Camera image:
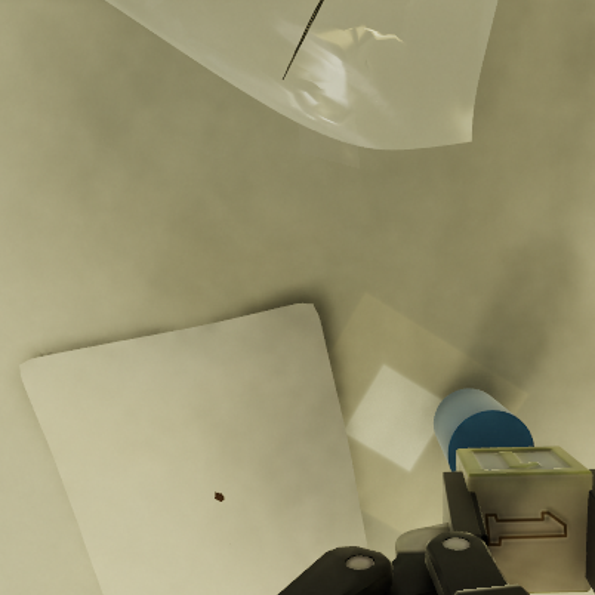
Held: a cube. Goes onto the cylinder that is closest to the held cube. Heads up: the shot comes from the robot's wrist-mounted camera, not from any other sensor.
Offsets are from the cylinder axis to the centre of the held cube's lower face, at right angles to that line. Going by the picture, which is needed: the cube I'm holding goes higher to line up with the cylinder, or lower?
higher
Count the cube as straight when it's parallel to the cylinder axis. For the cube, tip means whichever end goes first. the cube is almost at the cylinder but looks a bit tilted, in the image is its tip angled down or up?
its tip is angled down.
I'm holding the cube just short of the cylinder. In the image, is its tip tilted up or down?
Down
